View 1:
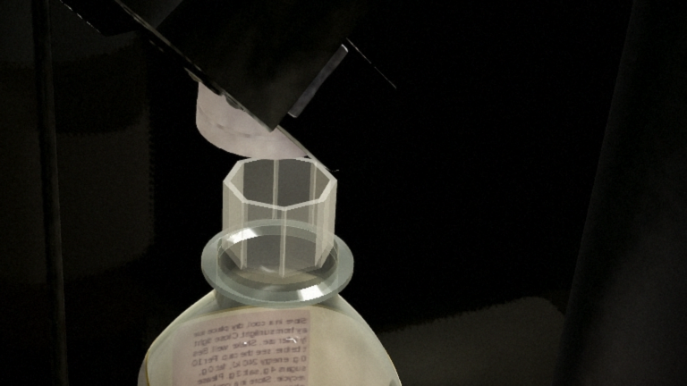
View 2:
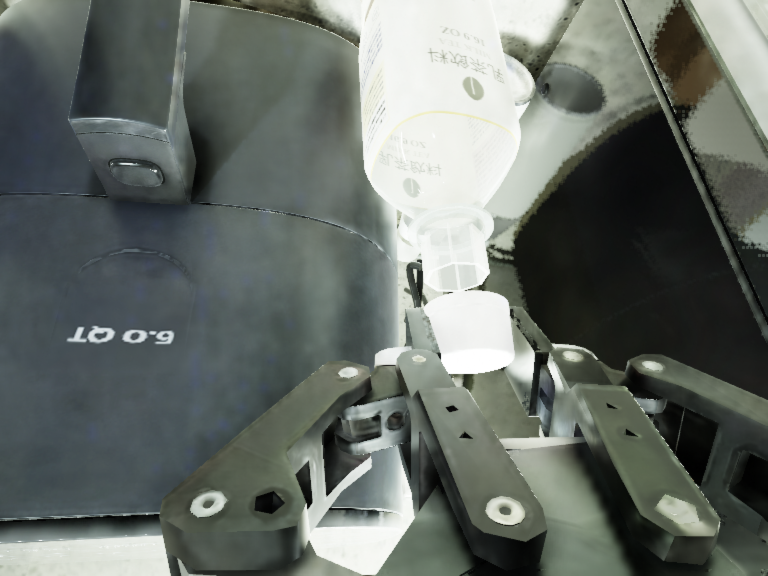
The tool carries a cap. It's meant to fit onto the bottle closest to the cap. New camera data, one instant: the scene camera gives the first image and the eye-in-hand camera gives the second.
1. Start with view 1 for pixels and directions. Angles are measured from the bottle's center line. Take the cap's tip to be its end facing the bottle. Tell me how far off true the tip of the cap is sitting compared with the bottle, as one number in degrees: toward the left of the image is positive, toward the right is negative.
2°

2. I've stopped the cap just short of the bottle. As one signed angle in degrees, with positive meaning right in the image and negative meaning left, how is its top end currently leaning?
2°

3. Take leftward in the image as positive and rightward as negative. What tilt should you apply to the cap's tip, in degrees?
-2°

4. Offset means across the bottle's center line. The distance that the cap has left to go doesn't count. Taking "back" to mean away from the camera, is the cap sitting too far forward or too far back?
too far forward

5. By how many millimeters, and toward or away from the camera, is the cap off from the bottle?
0.9 mm toward the camera.

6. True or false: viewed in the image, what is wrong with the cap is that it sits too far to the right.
False

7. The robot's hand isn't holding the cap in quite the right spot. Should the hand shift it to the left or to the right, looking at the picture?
It should shift it to the right.

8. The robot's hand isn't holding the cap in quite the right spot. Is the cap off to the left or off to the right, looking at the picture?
It's off to the left.
